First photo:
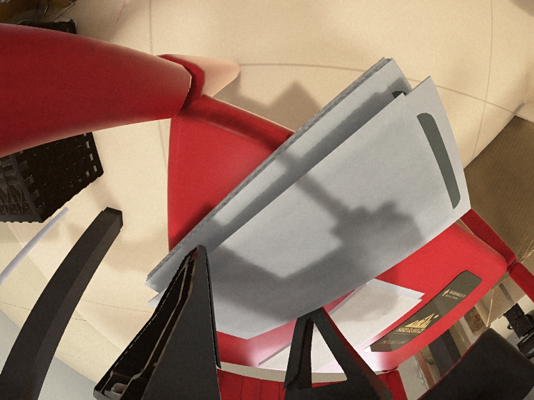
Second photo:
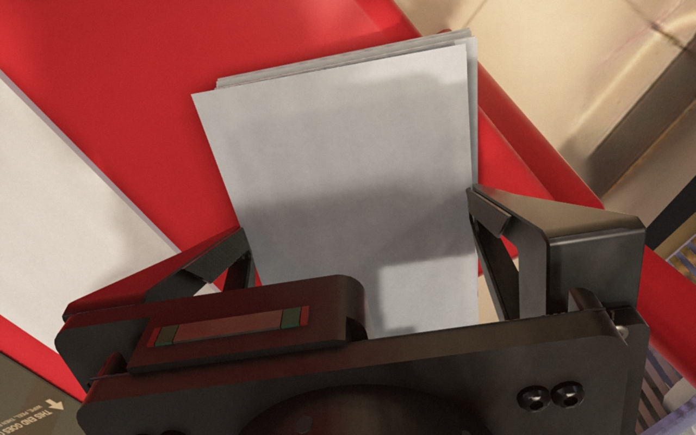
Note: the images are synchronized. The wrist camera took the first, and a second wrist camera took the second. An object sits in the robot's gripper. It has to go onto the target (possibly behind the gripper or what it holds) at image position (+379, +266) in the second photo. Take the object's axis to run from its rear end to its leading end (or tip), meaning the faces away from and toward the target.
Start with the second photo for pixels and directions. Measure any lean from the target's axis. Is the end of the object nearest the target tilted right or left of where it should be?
right
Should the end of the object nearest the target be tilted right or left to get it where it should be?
left
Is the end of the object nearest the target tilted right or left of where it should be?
right
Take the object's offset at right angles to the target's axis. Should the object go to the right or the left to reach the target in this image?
The right
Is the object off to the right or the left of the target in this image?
The left
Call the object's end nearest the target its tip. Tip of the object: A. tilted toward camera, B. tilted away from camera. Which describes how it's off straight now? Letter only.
B
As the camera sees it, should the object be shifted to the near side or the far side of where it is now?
the near side
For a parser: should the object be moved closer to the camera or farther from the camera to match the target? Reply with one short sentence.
It should be moved closer to the camera.
